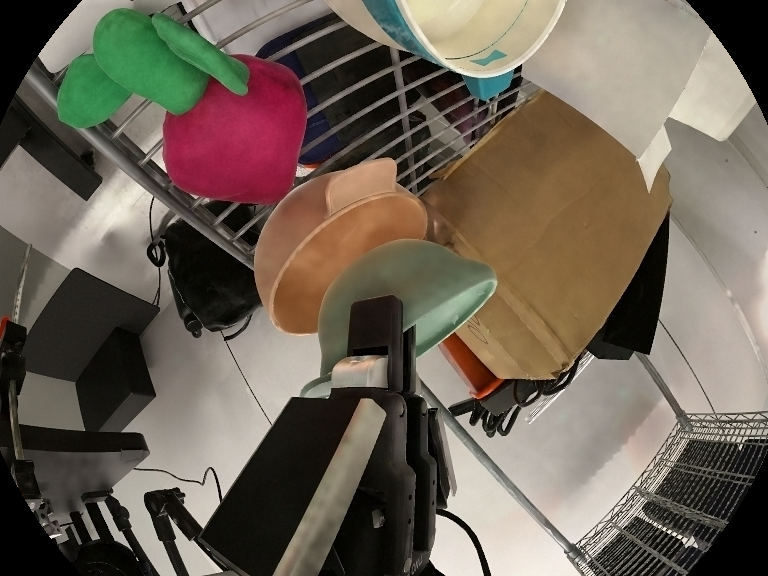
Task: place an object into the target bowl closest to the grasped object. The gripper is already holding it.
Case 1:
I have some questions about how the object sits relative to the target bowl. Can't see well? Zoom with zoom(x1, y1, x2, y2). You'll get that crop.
zoom(260, 110, 530, 380)
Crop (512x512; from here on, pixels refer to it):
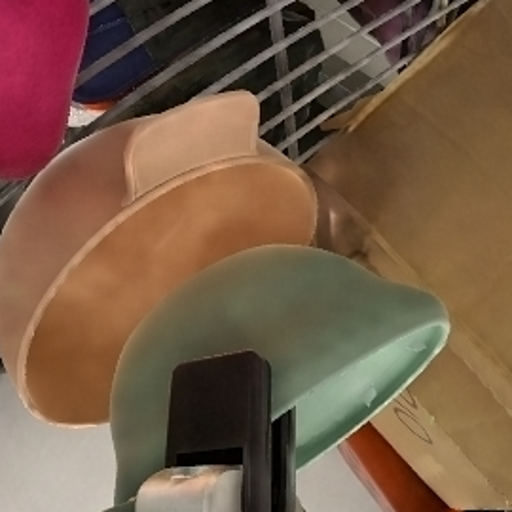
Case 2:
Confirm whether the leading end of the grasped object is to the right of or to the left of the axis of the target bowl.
right
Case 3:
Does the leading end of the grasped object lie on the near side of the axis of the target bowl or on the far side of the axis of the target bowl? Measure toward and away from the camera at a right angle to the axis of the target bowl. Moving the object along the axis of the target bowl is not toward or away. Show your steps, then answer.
Leading end at (216, 324), target bowl at (183, 310)
Gap along the axis ≈ 6.7 mm
Pushed straight in, it lands at (205, 310)
Its miss has a component of 14.4 px to the far side
Scale that way ≈ 1.26 px/mm
Offset = 14.4 / 1.26 = 11.4 mm
Answer: far side
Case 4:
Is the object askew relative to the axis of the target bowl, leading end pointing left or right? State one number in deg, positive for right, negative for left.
6
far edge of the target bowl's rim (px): (223, 354)
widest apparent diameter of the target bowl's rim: 347 px
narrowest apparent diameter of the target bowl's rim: 163 px
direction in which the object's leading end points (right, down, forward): [-0.54, -0.76, 0.36]
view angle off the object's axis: 66 deg
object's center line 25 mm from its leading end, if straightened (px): (262, 376)
